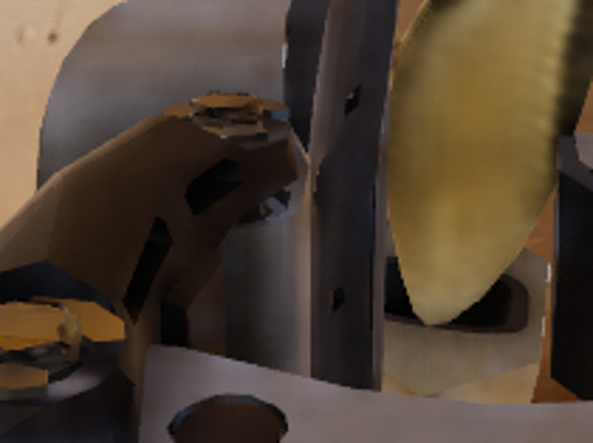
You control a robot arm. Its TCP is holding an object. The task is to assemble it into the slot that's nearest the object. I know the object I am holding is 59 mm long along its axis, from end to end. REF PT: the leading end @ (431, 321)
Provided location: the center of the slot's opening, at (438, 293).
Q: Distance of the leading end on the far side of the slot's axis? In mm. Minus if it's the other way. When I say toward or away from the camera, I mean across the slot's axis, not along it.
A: -5
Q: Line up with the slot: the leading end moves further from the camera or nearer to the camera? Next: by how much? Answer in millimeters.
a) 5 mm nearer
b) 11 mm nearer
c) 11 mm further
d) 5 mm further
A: d
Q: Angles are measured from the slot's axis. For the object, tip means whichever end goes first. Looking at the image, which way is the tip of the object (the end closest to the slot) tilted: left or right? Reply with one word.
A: left
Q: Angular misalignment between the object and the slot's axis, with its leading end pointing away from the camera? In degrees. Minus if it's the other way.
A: -5.2
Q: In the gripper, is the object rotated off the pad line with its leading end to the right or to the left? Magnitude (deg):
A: 10.5° left
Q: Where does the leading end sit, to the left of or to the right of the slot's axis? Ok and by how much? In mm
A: 0 mm
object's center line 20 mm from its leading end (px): (465, 200)
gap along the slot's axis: 2 mm
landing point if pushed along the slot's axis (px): (430, 329)
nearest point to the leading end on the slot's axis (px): (440, 285)
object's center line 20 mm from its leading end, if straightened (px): (447, 210)
